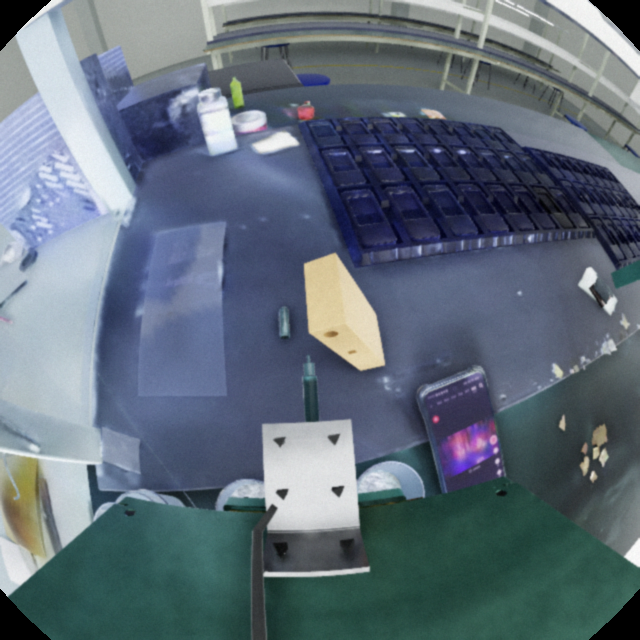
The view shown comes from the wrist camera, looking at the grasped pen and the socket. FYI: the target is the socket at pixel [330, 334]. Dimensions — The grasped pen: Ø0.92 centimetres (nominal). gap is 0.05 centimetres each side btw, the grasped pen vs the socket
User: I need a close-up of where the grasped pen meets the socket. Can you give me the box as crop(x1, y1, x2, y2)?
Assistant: crop(250, 310, 360, 420)
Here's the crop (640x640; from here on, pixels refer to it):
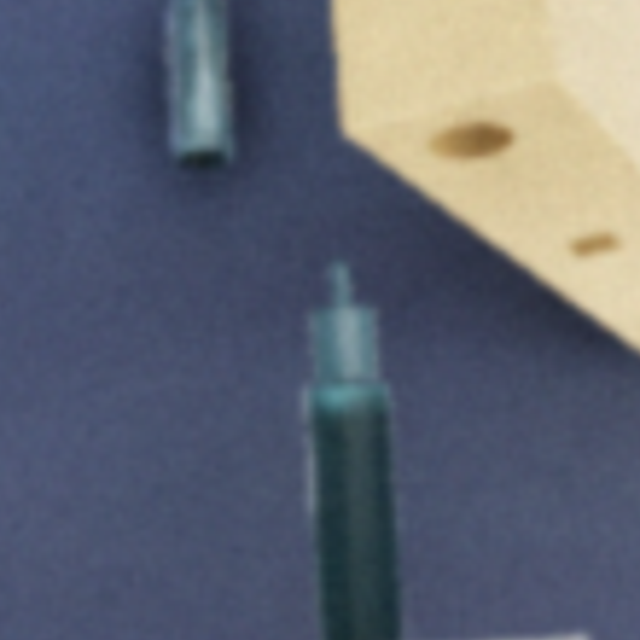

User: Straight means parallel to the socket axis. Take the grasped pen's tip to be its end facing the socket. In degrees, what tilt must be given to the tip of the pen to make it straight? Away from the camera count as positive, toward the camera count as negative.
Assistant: +14°

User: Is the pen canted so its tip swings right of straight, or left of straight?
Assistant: Right

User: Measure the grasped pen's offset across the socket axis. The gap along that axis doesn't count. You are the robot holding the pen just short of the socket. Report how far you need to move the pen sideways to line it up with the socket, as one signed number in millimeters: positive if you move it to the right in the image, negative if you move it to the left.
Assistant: +15.7 mm

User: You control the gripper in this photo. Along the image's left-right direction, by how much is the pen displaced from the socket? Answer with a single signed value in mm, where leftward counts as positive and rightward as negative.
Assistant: +15.7 mm

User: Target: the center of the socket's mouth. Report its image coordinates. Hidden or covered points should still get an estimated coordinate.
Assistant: (470, 141)

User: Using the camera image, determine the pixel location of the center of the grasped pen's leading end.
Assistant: (339, 259)

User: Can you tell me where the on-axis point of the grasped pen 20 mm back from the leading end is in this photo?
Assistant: (349, 442)

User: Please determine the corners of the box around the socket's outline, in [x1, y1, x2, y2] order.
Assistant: [426, 123, 514, 159]

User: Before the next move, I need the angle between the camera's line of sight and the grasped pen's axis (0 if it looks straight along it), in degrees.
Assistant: 85°

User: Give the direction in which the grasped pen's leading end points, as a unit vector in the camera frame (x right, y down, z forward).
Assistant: [-0.06, -0.98, 0.21]

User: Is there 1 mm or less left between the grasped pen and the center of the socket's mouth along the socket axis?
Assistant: No

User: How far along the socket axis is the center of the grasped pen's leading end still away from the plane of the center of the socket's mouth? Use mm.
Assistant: 13.1 mm

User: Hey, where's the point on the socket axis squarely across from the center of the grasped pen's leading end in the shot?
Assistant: (482, 251)

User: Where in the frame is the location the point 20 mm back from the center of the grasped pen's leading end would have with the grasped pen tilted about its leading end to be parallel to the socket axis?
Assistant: (352, 437)

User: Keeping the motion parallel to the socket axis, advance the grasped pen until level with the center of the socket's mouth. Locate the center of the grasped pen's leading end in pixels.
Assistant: (330, 149)

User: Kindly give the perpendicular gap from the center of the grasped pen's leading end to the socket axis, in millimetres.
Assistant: 15.8 mm
